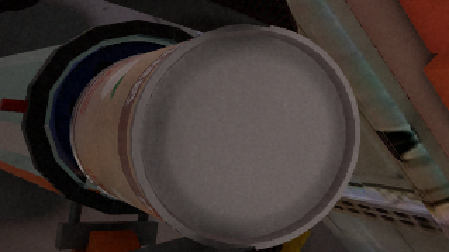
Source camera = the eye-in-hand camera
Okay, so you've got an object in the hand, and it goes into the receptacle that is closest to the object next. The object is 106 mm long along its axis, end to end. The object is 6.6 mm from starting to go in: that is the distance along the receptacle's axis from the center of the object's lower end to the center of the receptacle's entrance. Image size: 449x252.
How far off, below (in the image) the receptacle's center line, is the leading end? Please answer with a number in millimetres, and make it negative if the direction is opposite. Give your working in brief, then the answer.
Leading end at (160, 128), receptacle at (144, 117)
Gap along the axis ≈ 6.6 mm
Pushed straight in, it lands at (154, 128)
Its miss has a component of 9.9 px down in the image
Scale that way ≈ 2.49 px/mm
Offset = 9.9 / 2.49 = 4.0 mm
Answer: +4.0
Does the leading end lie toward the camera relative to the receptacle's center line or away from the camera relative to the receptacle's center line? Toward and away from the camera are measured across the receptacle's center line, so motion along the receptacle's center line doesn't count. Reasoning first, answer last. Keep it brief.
Leading end at (160, 128), receptacle at (144, 117)
Gap along the axis ≈ 6.6 mm
Pushed straight in, it lands at (154, 128)
Its miss has a component of 11.7 px away from the camera
Scale that way ≈ 2.66 px/mm
Offset = 11.7 / 2.66 = 4.4 mm
Answer: away
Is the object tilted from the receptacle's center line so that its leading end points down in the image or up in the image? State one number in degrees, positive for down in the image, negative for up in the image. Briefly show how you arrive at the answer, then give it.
Leading end at (160, 128)
50 mm back along its center line: (198, 131)
If it were straight, that would be at (213, 134)
The difference has a component of 1.5 px up in the image
At about 2.94 px/mm, that's 1.5 / 2.94 = 0.5 mm
Its rear end leans asin(0.5 / 50) = 1° that way, so its leading end points down in the image
Answer: +1
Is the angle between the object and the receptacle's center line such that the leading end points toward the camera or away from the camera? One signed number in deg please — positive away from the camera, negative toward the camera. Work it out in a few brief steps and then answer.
Leading end at (160, 128)
50 mm back along its center line: (198, 131)
If it were straight, that would be at (213, 134)
The difference has a component of 15.0 px toward the camera
At about 2.96 px/mm, that's 15.0 / 2.96 = 5.1 mm
Its rear end leans asin(5.1 / 50) = 6° that way, so its leading end points away from the camera
Answer: +6
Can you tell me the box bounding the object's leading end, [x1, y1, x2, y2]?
[69, 52, 238, 205]
